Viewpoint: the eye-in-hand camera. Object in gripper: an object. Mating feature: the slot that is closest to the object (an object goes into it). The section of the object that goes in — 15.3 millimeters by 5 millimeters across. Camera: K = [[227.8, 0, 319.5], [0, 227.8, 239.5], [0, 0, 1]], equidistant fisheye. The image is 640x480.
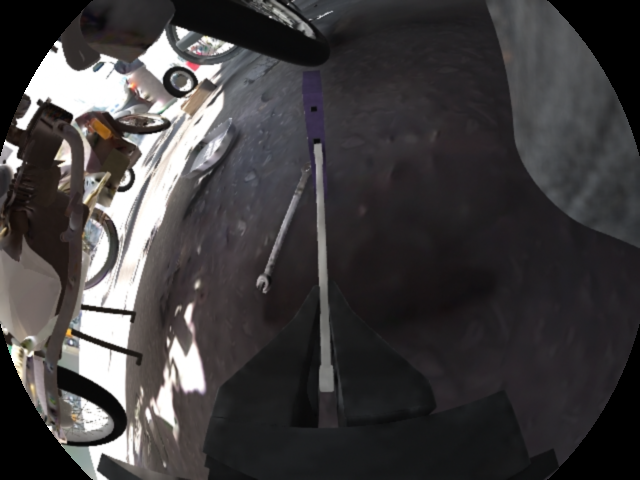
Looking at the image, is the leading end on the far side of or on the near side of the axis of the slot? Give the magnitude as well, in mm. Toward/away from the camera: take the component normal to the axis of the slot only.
near side, 4 mm

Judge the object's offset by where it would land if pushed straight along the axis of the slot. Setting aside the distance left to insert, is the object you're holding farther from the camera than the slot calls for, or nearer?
Nearer

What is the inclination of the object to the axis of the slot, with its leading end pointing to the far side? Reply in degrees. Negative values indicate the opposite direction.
2

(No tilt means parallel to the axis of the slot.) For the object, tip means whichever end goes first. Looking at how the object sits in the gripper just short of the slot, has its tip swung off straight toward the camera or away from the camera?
Its tip has swung 2° away from the camera.
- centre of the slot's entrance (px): (316, 146)
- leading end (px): (318, 147)
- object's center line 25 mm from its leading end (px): (319, 171)
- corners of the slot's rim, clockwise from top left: (312, 139), (320, 138), (321, 153), (314, 154)
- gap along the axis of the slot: 6 mm
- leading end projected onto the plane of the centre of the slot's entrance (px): (318, 142)
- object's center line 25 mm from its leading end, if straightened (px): (319, 172)
